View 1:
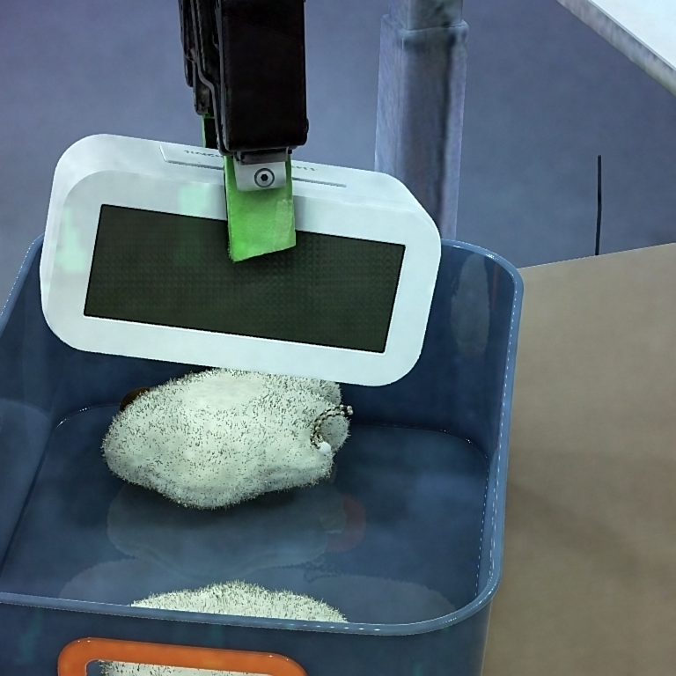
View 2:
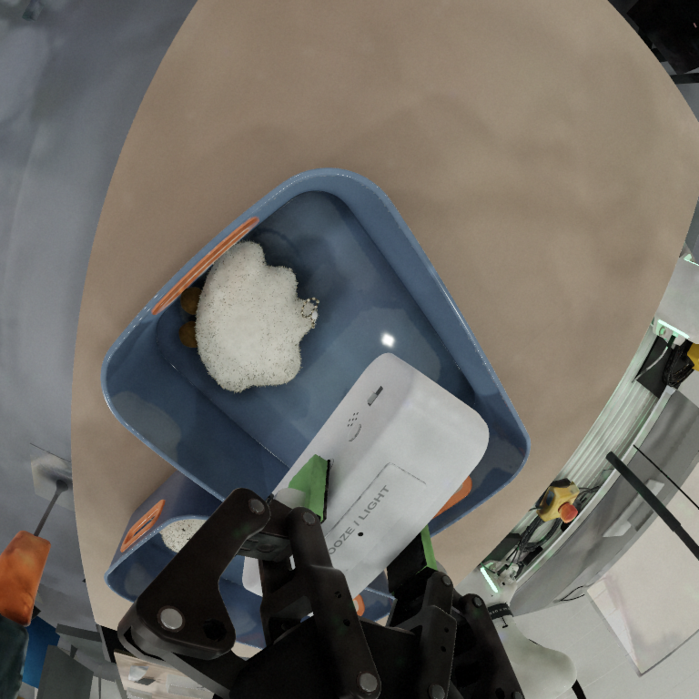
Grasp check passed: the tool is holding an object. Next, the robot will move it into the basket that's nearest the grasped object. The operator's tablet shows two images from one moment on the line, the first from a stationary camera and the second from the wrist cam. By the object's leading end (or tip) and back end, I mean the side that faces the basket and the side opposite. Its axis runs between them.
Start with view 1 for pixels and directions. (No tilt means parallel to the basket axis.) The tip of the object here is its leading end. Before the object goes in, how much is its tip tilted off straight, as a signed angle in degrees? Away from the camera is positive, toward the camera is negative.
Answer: -11°
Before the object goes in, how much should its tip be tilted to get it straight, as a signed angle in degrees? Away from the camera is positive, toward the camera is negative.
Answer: +11°
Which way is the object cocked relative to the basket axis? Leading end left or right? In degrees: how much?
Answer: 9° left
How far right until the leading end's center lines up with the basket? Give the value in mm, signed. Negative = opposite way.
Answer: 7.5
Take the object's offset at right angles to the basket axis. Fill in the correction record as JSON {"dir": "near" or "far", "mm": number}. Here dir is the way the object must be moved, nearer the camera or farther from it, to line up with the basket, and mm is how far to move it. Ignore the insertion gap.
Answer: {"dir": "near", "mm": 3.8}
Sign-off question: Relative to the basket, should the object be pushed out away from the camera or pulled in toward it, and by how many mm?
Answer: In toward the camera, 3.8 mm
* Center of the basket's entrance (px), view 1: (240, 405)
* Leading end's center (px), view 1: (220, 351)
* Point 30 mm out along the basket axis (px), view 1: (241, 333)
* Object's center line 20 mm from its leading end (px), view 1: (230, 299)
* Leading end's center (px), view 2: (341, 461)
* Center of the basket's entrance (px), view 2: (349, 436)
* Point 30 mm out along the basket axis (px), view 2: (358, 467)
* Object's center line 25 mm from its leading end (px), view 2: (348, 482)
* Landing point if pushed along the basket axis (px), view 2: (336, 440)
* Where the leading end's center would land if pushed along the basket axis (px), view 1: (220, 399)
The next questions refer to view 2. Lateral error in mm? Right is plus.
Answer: -8.4 mm
